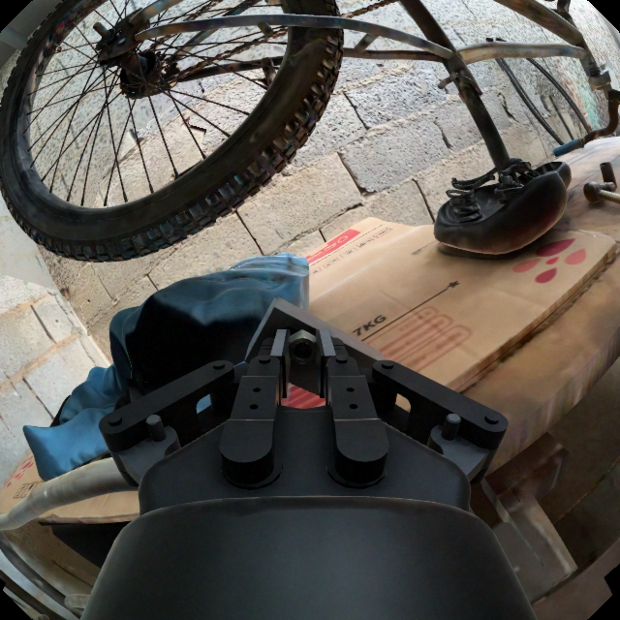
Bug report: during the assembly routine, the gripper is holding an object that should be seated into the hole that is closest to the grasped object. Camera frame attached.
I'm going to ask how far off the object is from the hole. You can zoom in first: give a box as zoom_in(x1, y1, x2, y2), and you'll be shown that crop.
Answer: zoom_in(260, 290, 370, 400)
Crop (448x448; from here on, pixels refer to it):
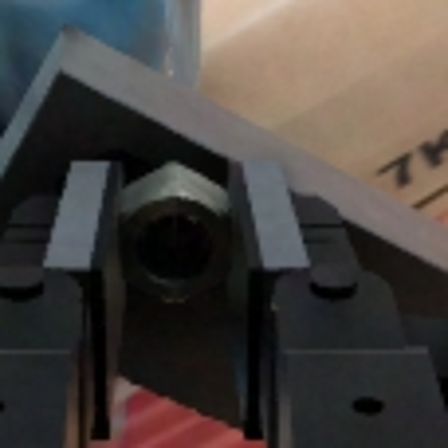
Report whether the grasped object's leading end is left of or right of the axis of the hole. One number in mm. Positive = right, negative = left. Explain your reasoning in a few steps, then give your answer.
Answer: Leading end at (173, 217), hole at (116, 212)
Gap along the axis ≈ 3.1 mm
Pushed straight in, it lands at (171, 208)
Its miss has a component of 55.7 px right
Scale that way ≈ 7.07 px/mm
Offset = 55.7 / 7.07 = 7.9 mm
Final answer: +7.9
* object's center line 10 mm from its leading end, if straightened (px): (178, 246)
